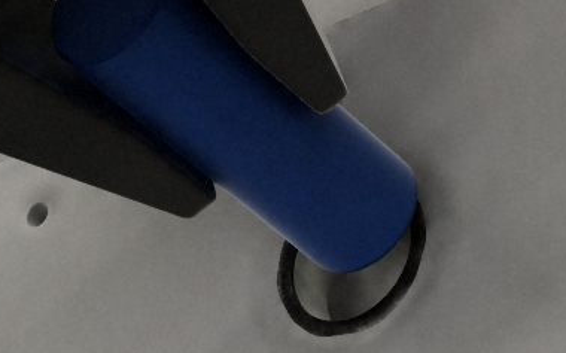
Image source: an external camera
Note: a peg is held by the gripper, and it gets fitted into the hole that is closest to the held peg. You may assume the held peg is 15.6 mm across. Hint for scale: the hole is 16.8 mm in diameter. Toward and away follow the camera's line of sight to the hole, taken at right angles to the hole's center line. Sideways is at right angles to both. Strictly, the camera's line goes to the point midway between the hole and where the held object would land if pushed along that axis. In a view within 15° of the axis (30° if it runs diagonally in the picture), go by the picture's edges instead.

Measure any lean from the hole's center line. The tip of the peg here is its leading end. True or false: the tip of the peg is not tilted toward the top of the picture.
True
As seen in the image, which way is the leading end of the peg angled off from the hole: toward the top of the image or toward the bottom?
bottom
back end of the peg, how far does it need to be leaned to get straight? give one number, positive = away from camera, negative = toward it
-4°
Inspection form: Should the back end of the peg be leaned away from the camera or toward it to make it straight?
The back end should be leaned 4° toward the camera.
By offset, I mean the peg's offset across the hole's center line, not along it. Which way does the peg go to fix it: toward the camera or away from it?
Away from the camera, 2.6 mm.
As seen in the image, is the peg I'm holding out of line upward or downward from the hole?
upward
